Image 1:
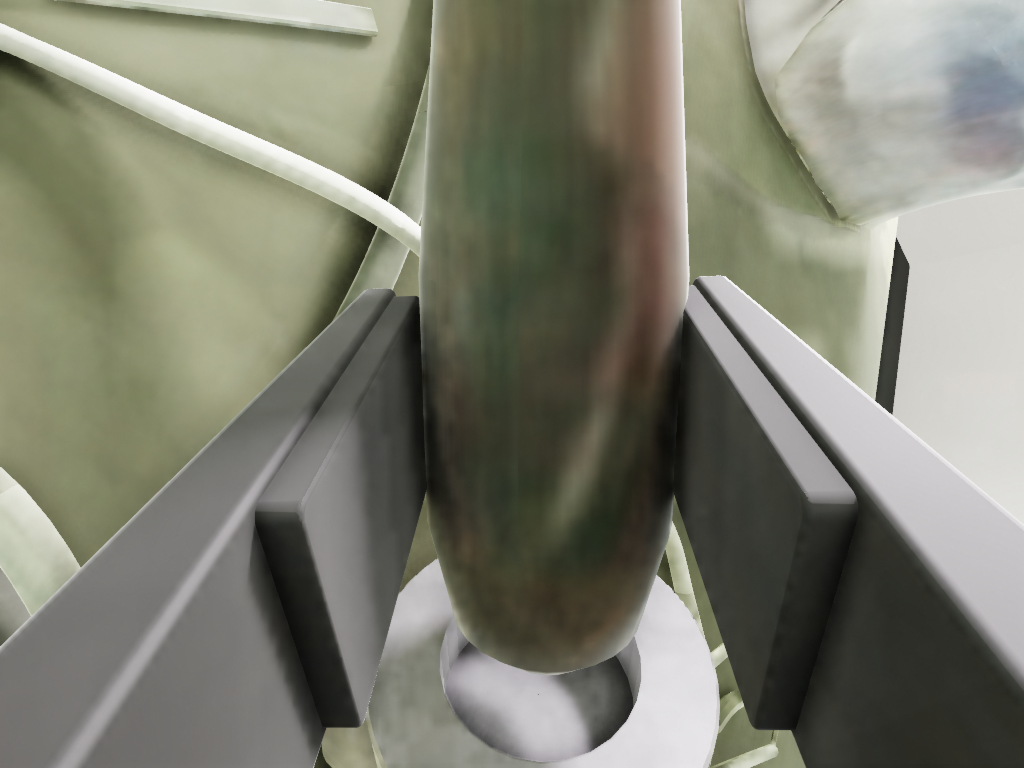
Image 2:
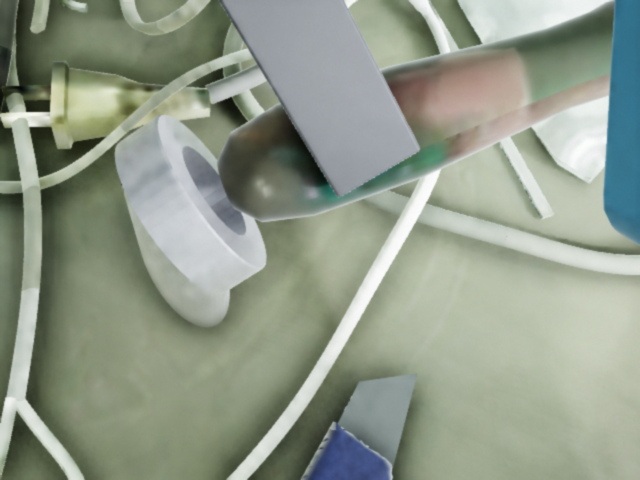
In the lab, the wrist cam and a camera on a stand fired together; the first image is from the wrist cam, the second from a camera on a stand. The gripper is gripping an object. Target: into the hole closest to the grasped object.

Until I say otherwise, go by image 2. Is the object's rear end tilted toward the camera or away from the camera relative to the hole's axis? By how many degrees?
away, 4°
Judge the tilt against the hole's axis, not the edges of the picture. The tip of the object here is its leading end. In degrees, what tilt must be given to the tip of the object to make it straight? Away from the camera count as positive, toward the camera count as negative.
+4°
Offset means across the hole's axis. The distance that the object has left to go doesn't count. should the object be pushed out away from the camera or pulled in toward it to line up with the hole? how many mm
pushed out away from the camera, 0.7 mm
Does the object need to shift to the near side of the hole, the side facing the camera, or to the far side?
far
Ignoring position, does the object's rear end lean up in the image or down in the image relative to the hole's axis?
down
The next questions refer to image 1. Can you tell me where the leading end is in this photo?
[545, 643]
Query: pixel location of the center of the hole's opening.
[540, 654]
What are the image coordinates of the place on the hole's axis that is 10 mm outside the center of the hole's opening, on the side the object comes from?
[541, 609]
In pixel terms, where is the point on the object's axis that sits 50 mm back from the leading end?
[551, 297]
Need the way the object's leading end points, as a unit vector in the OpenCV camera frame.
[0.00, 0.96, 0.28]
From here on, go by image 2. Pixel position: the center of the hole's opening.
[215, 190]
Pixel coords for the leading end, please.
[222, 186]
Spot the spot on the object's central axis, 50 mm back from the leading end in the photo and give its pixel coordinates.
[394, 126]
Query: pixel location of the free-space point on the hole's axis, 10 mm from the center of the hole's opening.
[244, 171]
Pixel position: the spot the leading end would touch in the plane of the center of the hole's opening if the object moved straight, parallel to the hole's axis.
[214, 191]
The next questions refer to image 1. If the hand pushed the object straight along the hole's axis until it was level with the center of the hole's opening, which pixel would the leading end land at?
[544, 654]
